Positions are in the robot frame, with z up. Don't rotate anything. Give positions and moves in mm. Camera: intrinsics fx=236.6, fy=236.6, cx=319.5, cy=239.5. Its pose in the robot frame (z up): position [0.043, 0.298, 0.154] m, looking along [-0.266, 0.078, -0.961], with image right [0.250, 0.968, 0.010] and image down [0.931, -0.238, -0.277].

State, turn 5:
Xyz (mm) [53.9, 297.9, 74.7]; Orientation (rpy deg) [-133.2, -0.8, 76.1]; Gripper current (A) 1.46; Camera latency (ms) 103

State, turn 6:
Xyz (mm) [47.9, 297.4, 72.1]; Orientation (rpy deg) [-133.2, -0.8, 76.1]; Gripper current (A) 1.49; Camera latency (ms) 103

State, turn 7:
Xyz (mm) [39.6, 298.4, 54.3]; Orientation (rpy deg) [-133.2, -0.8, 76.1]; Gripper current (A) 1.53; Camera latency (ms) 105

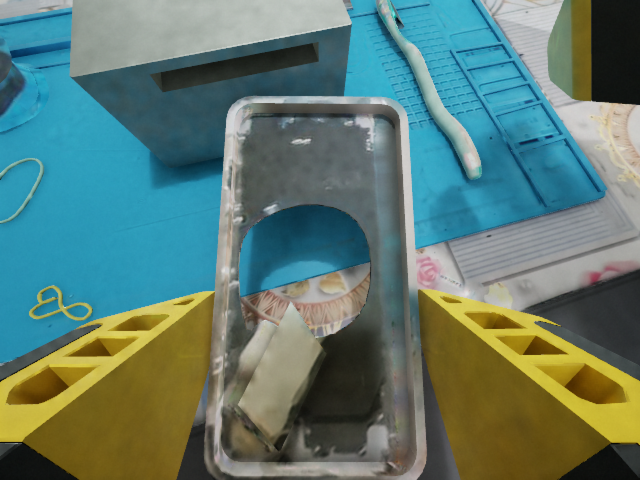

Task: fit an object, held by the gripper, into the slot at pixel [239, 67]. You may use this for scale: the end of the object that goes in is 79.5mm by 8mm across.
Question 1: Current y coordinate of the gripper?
298.4

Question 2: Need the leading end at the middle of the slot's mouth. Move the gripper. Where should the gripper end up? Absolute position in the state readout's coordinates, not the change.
[7.3, 266.6, 52.4]

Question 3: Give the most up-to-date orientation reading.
[-133.2, -0.8, 76.1]

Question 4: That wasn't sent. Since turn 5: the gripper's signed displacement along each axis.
[-14.3, 0.5, -20.4]

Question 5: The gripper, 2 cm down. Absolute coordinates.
[39.6, 298.4, 34.3]
